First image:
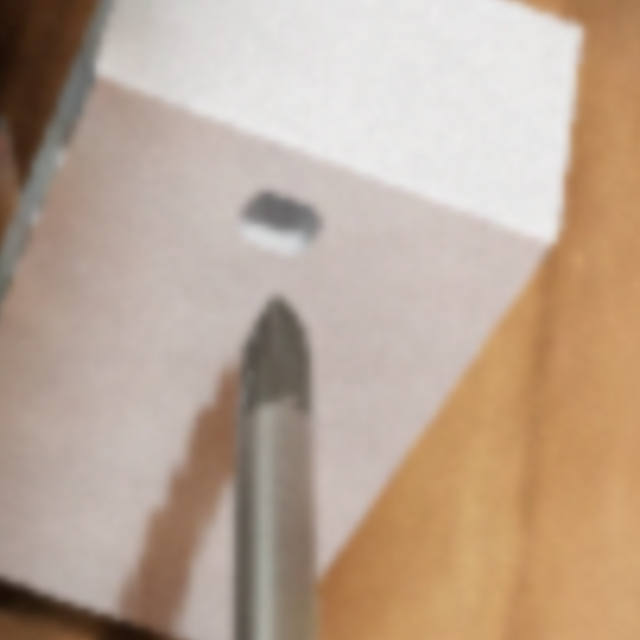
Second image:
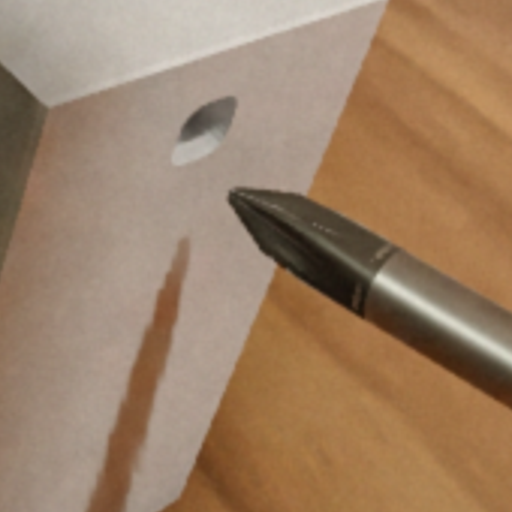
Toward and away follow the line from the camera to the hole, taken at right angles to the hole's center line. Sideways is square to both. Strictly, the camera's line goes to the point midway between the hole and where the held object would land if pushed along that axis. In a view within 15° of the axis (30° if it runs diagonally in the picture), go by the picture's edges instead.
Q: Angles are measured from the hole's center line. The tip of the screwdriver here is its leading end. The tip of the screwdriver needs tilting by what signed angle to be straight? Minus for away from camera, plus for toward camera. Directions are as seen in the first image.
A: +8°

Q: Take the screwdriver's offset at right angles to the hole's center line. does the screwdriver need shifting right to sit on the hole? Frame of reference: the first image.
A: no

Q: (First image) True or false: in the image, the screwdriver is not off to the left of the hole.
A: True

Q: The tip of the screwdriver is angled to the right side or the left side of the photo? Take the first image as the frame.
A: It is angled to the left side.

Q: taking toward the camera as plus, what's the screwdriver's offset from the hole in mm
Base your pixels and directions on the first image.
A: -5.2 mm

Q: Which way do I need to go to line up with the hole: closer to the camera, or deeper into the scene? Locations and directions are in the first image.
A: Closer to the camera.
